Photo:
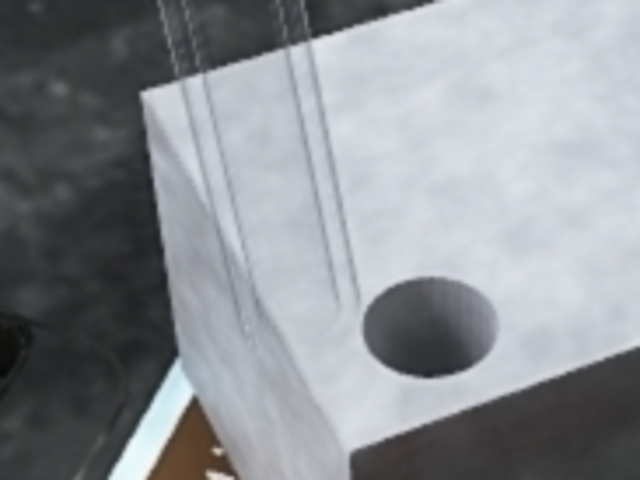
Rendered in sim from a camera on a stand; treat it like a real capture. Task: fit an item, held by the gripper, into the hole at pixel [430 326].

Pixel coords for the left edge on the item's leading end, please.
[238, 321]
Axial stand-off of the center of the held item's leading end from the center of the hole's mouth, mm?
4.3 mm
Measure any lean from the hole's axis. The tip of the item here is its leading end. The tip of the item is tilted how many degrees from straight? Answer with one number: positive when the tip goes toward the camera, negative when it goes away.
+2°
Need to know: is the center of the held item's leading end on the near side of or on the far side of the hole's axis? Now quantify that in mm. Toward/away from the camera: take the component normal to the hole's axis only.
Near side, 1.7 mm
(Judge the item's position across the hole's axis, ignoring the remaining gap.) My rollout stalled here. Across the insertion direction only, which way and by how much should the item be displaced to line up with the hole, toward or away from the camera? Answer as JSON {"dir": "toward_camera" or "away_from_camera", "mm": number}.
{"dir": "away_from_camera", "mm": 1.7}
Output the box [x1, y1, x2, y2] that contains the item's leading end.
[238, 270, 361, 358]
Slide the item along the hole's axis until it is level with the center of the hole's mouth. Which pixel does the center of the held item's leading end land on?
[303, 349]
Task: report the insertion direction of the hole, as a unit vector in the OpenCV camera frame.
[0.00, 0.68, 0.73]
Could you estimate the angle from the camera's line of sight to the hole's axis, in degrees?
43°
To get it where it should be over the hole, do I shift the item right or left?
right
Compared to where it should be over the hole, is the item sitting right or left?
left
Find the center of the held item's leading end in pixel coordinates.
[300, 313]
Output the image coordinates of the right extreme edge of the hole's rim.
[498, 322]
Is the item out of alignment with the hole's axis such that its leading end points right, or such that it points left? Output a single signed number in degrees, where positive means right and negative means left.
5
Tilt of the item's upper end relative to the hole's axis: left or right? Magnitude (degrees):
Left, 5°
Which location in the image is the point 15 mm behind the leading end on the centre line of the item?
[269, 174]
